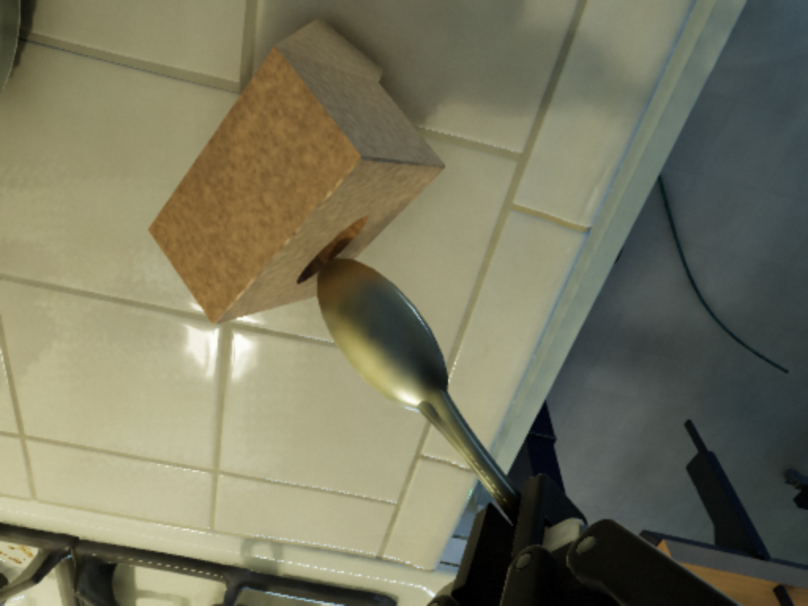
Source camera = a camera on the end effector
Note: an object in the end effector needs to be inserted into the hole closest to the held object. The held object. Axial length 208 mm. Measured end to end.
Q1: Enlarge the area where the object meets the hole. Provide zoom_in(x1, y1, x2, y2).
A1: zoom_in(150, 130, 600, 580)
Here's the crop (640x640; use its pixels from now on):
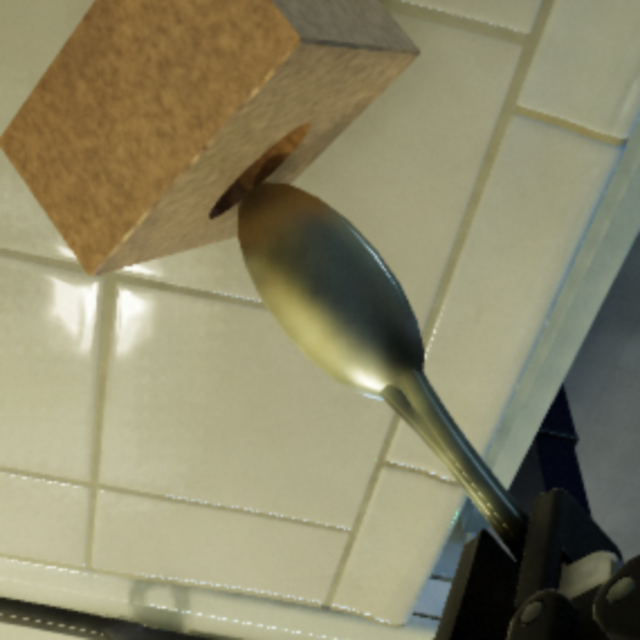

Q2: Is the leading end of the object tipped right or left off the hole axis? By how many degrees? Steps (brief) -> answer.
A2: Leading end at (247, 190)
50 mm back along its center line: (381, 361)
If it were straight, that would be at (376, 365)
The difference has a component of 6.2 px right
At about 4.49 px/mm, that's 6.2 / 4.49 = 1.4 mm
Its back end leans asin(1.4 / 50) = 2° that way, so its leading end points left
So: 2 degrees left

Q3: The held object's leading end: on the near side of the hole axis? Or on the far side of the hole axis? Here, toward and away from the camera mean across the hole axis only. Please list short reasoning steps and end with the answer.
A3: Leading end at (247, 190), hole at (258, 172)
Gap along the axis ≈ 0.1 mm
Pushed straight in, it lands at (247, 190)
Its miss has a component of 7.7 px to the far side
Scale that way ≈ 1.31 px/mm
Offset = 7.7 / 1.31 = 5.9 mm
So: Far side

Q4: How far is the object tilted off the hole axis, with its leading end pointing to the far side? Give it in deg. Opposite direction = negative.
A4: -3

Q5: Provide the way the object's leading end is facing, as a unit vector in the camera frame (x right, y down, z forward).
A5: [-0.62, -0.78, 0.10]
